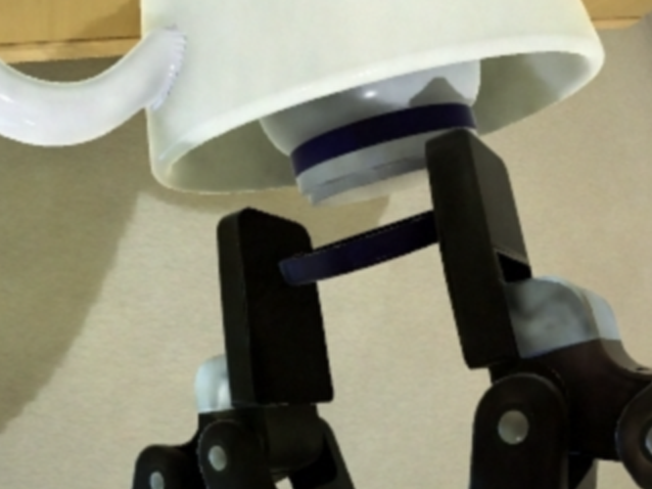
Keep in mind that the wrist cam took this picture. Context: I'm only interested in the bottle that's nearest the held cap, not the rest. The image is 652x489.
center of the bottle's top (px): (395, 186)
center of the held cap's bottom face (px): (380, 228)
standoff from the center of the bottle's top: 7.9 mm
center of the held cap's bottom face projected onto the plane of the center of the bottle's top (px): (369, 188)

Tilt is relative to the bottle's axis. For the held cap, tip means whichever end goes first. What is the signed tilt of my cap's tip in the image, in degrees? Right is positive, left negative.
-4°

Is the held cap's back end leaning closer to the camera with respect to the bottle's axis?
no

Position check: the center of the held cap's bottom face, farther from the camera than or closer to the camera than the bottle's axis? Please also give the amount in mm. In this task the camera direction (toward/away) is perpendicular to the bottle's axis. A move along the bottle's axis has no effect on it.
Unclear from this view: probably between 21.0 mm closer and 3.0 mm closer. I'd look again from closer, or from another side.
